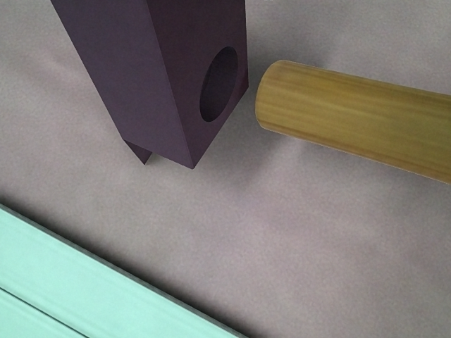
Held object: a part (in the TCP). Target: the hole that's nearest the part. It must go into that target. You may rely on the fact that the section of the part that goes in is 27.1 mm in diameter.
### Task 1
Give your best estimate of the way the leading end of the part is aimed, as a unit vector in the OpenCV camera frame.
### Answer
[-0.80, -0.32, 0.51]
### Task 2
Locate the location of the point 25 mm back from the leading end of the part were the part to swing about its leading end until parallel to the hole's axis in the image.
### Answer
(333, 115)
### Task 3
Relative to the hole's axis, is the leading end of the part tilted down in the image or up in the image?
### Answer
Down
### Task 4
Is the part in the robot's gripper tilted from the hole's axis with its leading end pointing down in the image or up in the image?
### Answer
Down
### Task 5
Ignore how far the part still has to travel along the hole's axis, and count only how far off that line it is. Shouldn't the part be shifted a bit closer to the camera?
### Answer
Yes
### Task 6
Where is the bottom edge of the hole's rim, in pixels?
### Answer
(207, 122)
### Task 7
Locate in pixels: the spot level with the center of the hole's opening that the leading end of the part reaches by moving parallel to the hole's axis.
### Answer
(236, 82)
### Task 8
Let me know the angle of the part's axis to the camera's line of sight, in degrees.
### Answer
62.5
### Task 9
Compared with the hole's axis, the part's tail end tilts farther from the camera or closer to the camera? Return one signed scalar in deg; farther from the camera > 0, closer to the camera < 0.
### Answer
-11.8
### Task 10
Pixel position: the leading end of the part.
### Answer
(271, 94)
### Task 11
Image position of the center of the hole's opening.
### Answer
(219, 85)
